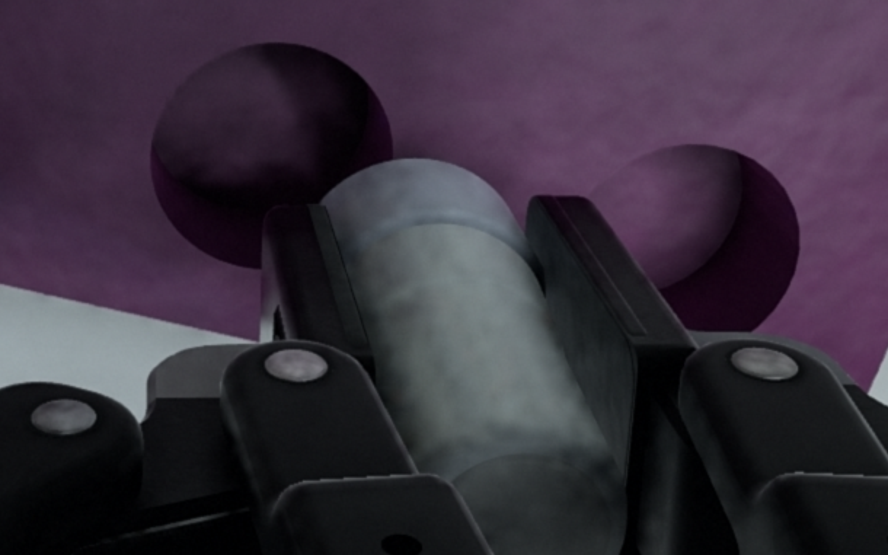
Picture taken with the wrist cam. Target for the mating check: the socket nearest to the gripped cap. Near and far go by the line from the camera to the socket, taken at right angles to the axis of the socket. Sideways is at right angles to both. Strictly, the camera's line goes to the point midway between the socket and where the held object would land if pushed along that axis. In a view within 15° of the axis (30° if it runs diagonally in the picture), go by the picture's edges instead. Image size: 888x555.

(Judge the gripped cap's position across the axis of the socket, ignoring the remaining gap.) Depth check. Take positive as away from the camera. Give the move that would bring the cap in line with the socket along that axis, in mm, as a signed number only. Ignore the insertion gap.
-11.3

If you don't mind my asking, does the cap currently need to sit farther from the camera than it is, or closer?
closer

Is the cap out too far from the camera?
Yes

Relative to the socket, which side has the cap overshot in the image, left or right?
Right
